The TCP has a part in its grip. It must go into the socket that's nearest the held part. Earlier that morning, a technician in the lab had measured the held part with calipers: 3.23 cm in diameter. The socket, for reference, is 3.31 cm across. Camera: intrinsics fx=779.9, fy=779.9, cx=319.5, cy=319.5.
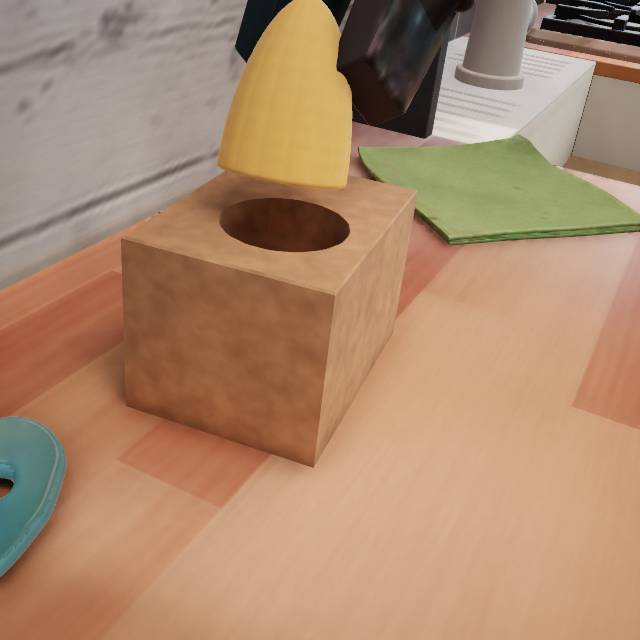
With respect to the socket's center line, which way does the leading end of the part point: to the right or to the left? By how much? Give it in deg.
4° left
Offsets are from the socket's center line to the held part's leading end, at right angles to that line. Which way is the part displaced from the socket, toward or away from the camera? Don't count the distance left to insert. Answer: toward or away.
away
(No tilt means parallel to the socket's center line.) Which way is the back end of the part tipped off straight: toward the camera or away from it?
The back end is tipped away from the camera.
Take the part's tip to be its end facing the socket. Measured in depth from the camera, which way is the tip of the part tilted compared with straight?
Toward the camera
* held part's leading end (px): (281, 177)
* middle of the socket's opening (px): (285, 223)
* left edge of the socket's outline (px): (219, 217)
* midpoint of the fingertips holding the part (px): (313, 101)
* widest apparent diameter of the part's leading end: 130 px
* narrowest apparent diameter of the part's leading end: 13 px
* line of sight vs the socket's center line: 66°
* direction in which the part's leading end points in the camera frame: [-0.17, 0.95, 0.26]
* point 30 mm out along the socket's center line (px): (294, 105)
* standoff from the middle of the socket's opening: 10.9 mm
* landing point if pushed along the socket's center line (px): (278, 217)
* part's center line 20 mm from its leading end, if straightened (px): (287, 97)
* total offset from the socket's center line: 3.7 mm
